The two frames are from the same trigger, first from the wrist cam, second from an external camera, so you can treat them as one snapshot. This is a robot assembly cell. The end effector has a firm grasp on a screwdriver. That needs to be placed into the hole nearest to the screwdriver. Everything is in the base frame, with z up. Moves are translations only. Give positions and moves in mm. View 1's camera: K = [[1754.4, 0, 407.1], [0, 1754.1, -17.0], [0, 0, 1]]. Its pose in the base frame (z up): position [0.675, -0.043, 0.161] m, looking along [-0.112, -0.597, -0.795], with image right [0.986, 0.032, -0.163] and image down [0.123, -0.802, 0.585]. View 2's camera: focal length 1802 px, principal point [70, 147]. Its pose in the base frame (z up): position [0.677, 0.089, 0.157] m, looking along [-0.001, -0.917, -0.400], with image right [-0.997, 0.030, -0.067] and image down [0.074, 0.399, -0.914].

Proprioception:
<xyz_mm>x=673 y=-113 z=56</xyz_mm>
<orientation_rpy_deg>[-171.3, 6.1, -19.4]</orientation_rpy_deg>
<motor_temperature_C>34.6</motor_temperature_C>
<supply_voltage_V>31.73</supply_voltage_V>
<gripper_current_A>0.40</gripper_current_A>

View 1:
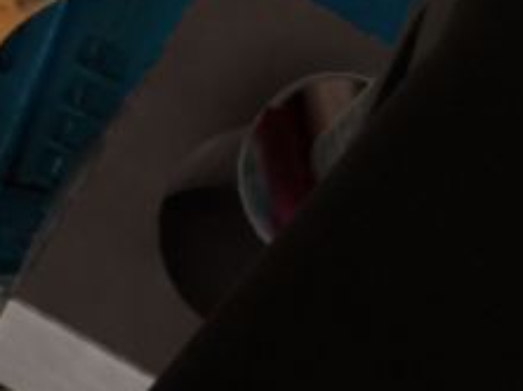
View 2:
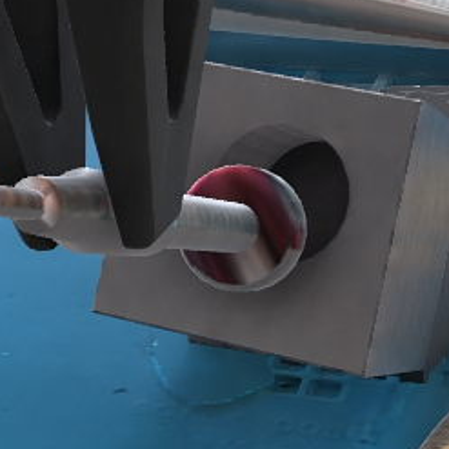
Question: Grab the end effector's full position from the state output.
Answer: x=673 y=-113 z=56
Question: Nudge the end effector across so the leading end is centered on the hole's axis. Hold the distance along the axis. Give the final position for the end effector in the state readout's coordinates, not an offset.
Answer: x=669 y=-114 z=62
